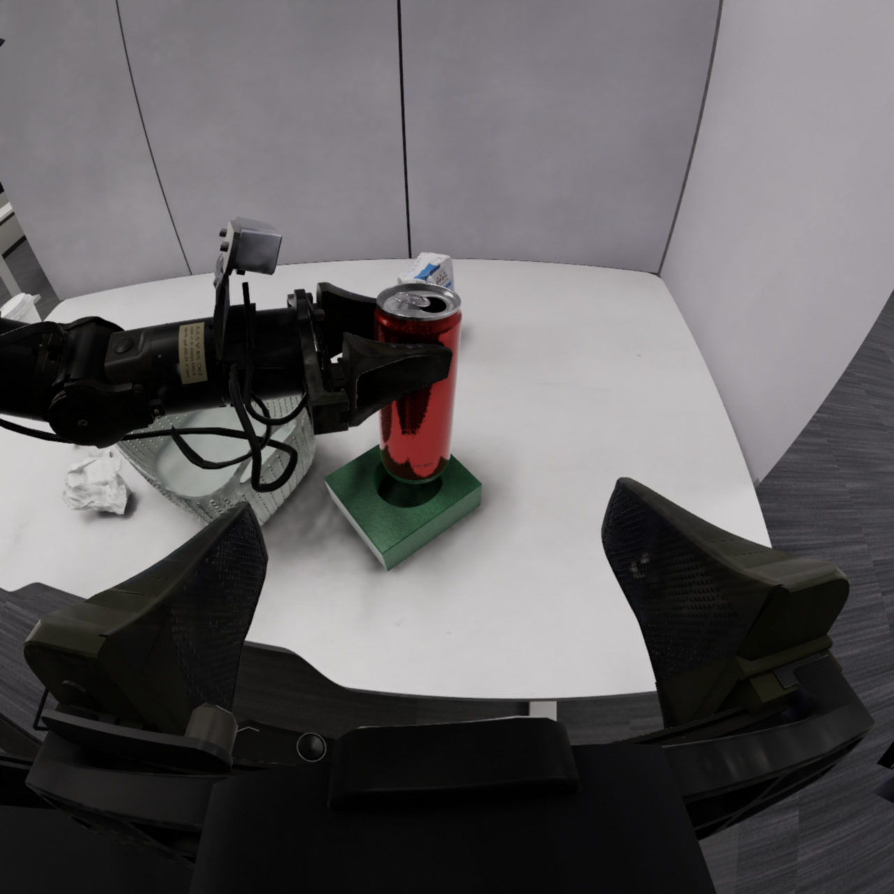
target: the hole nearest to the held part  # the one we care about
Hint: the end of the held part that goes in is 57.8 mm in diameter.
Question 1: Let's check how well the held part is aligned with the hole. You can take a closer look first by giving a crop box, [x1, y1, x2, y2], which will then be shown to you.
[280, 250, 610, 580]
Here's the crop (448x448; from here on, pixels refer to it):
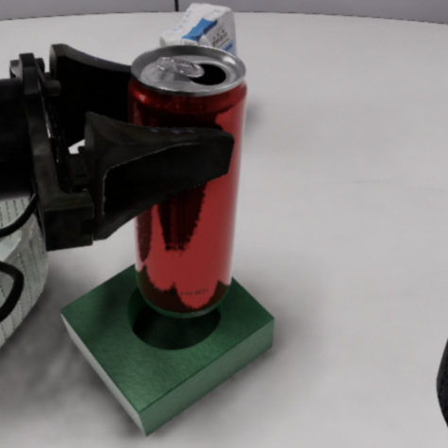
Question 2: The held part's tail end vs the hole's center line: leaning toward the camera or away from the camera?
Away
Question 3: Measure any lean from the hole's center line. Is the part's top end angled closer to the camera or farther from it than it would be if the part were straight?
It's angled farther from the camera.
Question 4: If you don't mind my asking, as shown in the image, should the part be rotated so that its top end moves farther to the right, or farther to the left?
Its top end should move 6° farther to the left.
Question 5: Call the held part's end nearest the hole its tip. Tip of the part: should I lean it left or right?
Right.
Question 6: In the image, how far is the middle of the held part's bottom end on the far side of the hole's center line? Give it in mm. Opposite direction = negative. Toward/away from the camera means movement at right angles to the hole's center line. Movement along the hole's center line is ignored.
11
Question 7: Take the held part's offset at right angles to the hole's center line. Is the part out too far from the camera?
Yes
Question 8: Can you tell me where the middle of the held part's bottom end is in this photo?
x=183, y=287
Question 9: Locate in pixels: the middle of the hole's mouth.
x=174, y=308
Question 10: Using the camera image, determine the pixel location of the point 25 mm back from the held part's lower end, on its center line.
x=183, y=257
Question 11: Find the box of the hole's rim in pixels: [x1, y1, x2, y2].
[127, 270, 222, 349]
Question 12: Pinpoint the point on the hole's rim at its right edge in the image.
x=221, y=301
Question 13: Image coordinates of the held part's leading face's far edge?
x=178, y=258
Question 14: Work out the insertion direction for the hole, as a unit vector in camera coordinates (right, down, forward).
[0.02, 0.61, 0.79]
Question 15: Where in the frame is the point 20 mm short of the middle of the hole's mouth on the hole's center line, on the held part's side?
x=171, y=289
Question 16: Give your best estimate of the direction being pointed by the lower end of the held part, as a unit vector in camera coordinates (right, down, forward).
[-0.06, 0.73, 0.68]
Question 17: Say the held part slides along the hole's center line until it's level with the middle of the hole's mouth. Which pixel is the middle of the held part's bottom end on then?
x=184, y=292
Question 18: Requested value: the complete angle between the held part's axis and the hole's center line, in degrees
10
